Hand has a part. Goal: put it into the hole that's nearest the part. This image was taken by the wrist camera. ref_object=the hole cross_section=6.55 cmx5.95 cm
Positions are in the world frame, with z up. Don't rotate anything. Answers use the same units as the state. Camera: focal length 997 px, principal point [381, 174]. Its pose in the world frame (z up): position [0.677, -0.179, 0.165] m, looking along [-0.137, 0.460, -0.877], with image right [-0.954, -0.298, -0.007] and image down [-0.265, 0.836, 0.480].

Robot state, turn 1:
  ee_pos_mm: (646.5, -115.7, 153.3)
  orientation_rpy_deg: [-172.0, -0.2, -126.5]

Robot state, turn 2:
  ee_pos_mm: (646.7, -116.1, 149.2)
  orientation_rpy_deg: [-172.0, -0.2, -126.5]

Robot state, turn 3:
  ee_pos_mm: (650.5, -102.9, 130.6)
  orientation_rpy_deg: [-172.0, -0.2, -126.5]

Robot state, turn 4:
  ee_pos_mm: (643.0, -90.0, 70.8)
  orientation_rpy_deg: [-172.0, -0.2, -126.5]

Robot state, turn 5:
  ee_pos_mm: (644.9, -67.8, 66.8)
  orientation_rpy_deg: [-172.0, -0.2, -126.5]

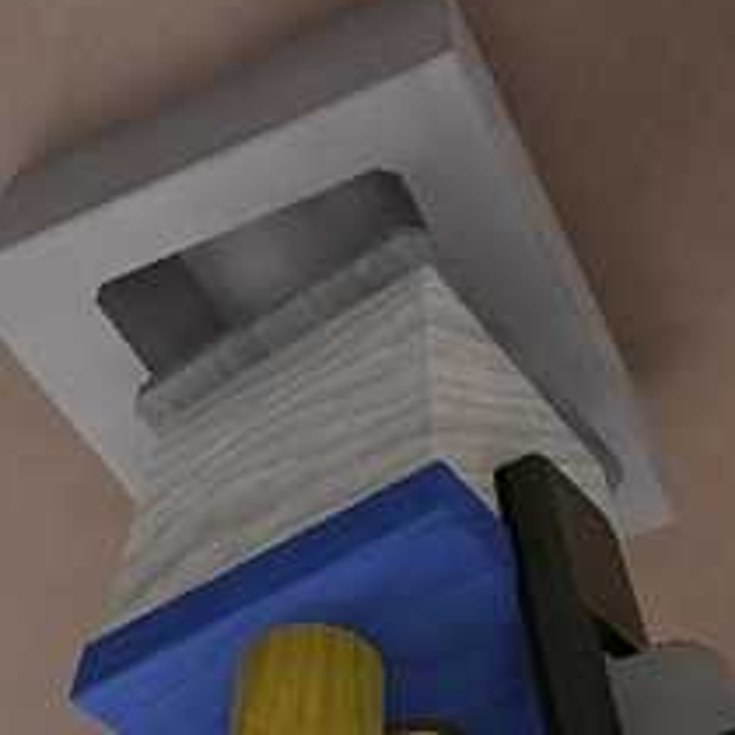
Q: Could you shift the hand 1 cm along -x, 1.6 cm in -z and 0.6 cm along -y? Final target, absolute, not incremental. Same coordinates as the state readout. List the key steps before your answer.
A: Now at (644.9, -67.8, 66.8)
Move by (-10.0, -6.0, -16.0)
x: 644.9 - 10.0 = 634.9
y: -67.8 - 6.0 = -73.8
z: 66.8 - 16.0 = 50.8
Final answer: (634.9, -73.8, 50.8)
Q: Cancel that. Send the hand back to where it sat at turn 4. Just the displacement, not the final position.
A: (-1.9, -22.2, 4.0)
